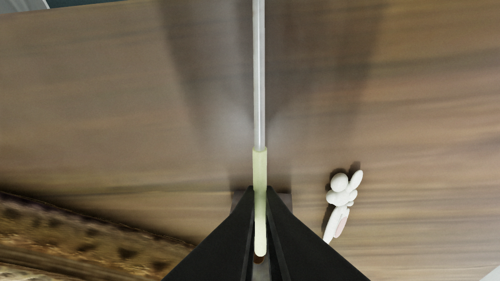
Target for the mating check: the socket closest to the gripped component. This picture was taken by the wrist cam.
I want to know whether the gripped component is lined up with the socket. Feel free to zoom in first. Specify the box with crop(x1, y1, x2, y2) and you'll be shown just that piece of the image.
crop(200, 181, 300, 281)
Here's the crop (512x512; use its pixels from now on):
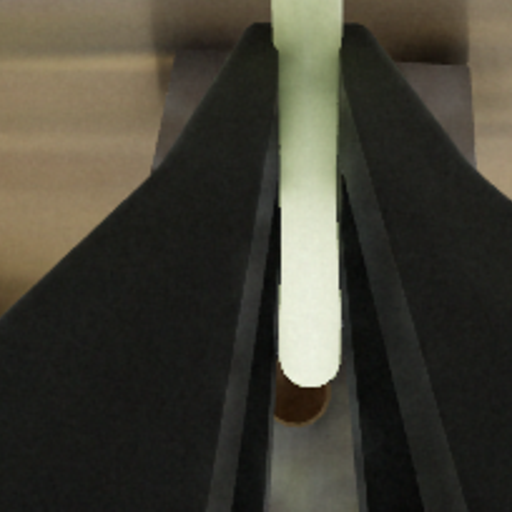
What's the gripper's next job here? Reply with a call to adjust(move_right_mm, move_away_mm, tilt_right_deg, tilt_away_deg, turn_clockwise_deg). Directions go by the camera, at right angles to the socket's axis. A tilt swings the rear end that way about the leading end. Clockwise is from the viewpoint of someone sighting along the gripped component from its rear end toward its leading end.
adjust(-1.8, 0.2, 0, -4, 0)
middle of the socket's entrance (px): (295, 390)
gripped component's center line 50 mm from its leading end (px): (307, 80)
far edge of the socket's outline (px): (295, 358)
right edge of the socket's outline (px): (327, 390)
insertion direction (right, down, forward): [0.03, 0.80, 0.59]
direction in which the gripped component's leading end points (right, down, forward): [0.03, 0.84, 0.54]
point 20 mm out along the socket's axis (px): (293, 307)
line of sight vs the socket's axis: 25 deg
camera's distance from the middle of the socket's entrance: 15.7 cm
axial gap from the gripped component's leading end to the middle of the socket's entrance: 6.4 mm
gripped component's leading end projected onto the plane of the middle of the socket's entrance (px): (310, 392)
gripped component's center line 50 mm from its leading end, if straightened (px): (307, 109)
